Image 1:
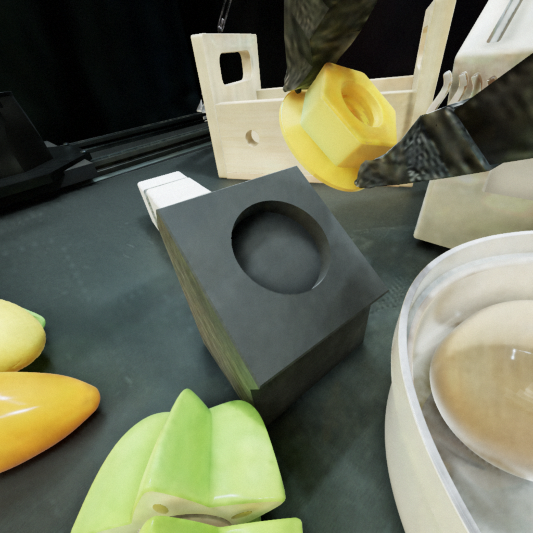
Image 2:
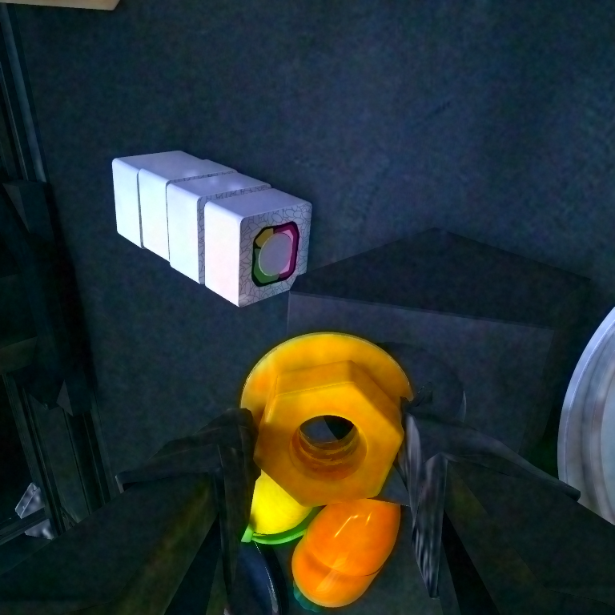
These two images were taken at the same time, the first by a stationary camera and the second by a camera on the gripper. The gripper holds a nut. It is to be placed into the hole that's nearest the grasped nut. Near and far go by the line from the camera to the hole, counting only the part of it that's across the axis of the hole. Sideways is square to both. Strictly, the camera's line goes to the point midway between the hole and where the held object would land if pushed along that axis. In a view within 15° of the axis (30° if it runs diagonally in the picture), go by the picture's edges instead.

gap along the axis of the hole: 28.4 mm
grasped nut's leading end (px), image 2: (326, 412)
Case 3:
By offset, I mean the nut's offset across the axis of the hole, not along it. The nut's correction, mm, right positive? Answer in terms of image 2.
14.0 mm
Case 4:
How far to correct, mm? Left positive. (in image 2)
-14.0 mm
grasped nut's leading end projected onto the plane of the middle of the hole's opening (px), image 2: (342, 345)
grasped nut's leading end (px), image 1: (331, 139)
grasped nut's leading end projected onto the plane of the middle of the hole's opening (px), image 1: (293, 199)
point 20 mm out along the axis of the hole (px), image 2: (389, 457)
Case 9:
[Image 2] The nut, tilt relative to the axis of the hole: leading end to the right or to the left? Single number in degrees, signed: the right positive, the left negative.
-8
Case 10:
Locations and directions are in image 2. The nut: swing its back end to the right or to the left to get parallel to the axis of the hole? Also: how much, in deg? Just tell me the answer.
left, 8°
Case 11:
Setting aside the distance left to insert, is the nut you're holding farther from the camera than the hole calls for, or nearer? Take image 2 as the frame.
Nearer
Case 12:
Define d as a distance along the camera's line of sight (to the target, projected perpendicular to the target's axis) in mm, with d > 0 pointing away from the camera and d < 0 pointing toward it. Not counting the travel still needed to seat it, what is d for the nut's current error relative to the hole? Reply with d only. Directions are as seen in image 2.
-15.3
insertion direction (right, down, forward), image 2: [0.17, -0.40, 0.90]
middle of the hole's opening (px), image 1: (283, 244)
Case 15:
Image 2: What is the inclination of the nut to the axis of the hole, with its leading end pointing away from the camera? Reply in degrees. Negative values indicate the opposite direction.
+5
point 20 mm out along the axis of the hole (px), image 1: (308, 210)
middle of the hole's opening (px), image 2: (391, 406)
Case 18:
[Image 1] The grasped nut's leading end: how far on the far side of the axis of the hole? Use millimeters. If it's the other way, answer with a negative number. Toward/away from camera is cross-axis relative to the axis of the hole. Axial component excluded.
+19.9
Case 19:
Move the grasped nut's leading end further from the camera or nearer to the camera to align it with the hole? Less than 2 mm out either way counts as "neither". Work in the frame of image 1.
nearer
